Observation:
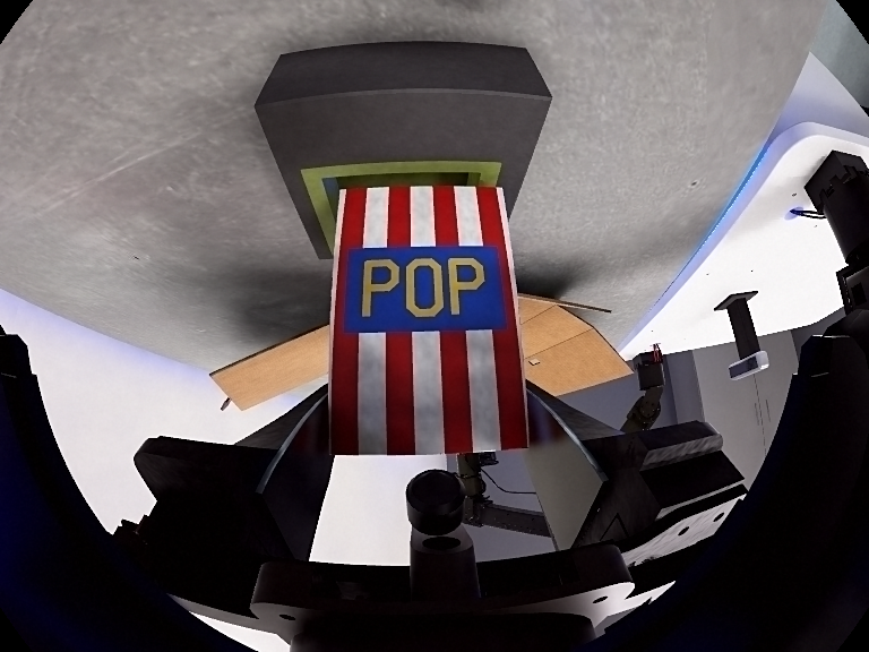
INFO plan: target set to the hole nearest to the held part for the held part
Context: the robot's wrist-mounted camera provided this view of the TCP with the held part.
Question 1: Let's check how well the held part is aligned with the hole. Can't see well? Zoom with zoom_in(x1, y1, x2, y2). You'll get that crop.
zoom_in(170, 40, 690, 560)
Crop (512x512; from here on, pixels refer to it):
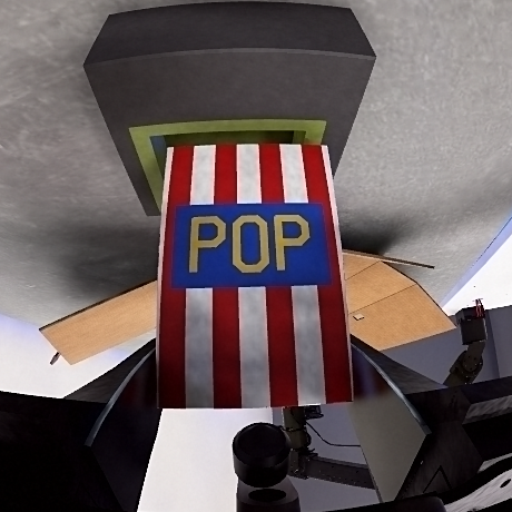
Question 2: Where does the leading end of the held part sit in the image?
(247, 182)
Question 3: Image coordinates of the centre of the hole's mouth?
(229, 171)
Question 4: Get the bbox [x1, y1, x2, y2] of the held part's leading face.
[167, 144, 327, 214]
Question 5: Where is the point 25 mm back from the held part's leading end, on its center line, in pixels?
(248, 228)
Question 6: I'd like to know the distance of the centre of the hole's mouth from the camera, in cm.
17.6 cm
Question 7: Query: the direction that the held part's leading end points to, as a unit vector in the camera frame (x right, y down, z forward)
[-0.04, -0.94, 0.34]
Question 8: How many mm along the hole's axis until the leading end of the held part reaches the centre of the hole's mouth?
9.9 mm
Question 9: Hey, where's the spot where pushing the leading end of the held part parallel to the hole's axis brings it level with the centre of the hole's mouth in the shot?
(246, 166)
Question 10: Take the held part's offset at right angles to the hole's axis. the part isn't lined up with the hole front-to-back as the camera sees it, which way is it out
forward, toward the camera
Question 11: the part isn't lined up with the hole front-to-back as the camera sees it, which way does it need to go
back, away from the camera
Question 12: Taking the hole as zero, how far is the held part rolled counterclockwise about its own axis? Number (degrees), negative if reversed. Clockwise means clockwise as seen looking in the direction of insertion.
0.4
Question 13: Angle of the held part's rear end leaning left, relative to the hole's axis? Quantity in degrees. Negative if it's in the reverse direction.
1.0
